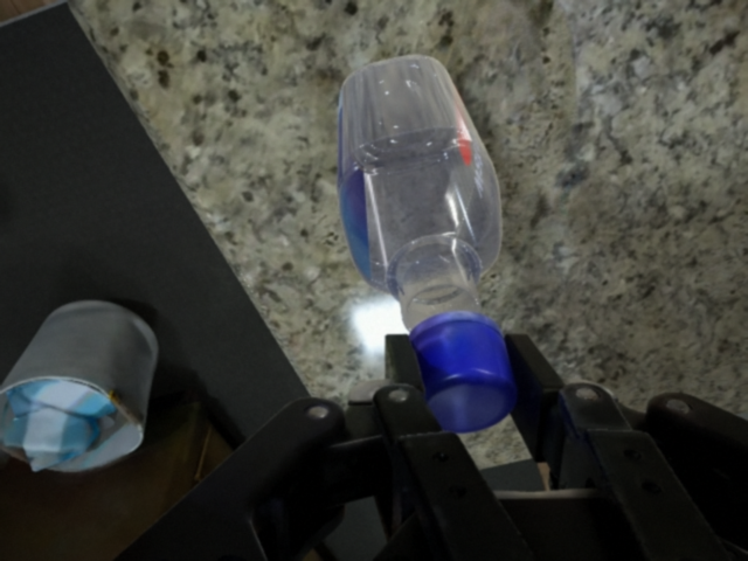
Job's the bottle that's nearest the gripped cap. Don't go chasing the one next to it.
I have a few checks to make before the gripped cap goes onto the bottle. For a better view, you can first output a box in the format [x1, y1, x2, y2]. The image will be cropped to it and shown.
[370, 190, 590, 410]
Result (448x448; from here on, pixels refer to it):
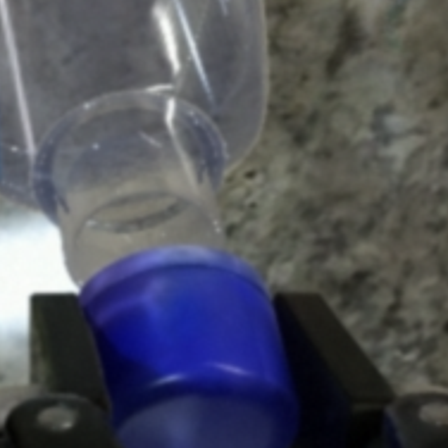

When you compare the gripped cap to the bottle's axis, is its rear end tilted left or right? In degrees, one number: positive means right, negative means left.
-1.3

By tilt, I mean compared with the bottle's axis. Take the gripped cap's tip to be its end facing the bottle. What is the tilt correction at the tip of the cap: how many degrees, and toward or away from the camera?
4.1° away from the camera

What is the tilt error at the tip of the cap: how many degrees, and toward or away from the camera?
4.1° toward the camera

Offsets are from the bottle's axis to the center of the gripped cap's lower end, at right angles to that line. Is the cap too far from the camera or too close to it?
Too far from the camera, by 6.9 mm.

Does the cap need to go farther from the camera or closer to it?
Closer to the camera, by 6.9 mm.
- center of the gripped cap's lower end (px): (169, 314)
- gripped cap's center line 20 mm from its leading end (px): (190, 424)
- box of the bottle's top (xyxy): [63, 185, 225, 307]
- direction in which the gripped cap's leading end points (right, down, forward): [-0.04, -0.67, 0.74]
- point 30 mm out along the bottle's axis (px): (176, 399)
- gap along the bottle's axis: 7.9 mm
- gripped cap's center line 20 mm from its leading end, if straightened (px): (192, 417)
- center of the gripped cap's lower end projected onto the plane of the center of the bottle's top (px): (161, 278)
